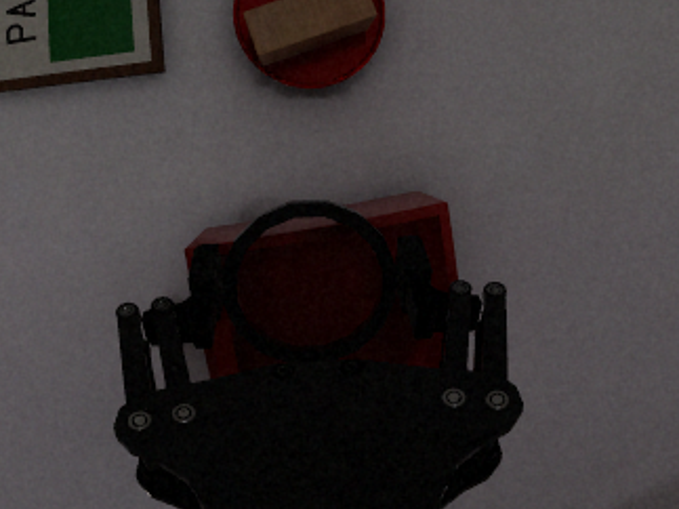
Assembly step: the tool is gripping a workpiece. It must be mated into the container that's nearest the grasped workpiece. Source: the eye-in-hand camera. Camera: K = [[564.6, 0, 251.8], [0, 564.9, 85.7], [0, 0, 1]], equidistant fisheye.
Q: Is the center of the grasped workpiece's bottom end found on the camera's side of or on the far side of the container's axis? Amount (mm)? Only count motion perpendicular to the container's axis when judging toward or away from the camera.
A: camera's side, 29.0 mm
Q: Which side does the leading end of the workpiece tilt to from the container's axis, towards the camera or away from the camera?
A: towards
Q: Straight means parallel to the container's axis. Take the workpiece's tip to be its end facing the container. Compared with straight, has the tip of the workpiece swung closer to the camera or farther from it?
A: closer
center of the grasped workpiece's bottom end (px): (309, 282)
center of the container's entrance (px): (337, 352)
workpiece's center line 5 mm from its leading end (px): (309, 287)
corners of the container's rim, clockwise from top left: (195, 257), (439, 213), (463, 427), (238, 466)
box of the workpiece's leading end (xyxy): [223, 199, 393, 357]
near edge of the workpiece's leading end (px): (295, 199)
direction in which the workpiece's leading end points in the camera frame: [0.07, 0.02, 1.00]
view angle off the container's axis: 22.0°
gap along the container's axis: 5.7 mm
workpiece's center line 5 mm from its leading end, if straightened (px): (309, 286)
